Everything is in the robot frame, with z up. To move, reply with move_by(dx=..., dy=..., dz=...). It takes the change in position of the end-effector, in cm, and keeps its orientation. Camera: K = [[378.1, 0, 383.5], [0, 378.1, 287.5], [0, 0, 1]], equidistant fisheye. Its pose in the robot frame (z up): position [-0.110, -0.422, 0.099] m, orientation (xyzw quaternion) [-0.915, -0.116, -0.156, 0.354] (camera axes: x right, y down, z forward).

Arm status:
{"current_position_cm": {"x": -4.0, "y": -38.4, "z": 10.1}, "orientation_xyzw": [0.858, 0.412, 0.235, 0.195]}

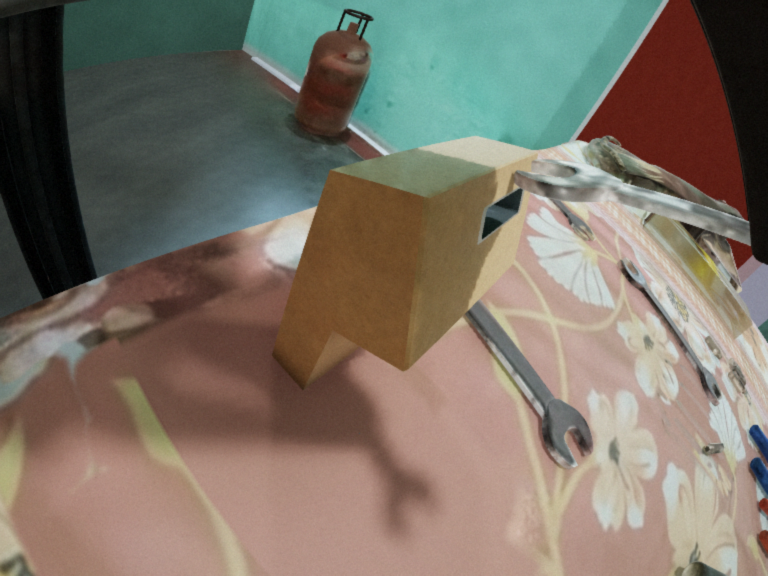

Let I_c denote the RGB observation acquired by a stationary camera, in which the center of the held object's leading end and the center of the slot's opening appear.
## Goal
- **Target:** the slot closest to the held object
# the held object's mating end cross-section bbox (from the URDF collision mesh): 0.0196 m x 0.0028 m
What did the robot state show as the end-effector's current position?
{"x": -4.0, "y": -38.4, "z": 10.1}

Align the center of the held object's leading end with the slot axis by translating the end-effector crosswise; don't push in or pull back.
move_by(dx=0.5, dy=0.0, dz=-1.0)
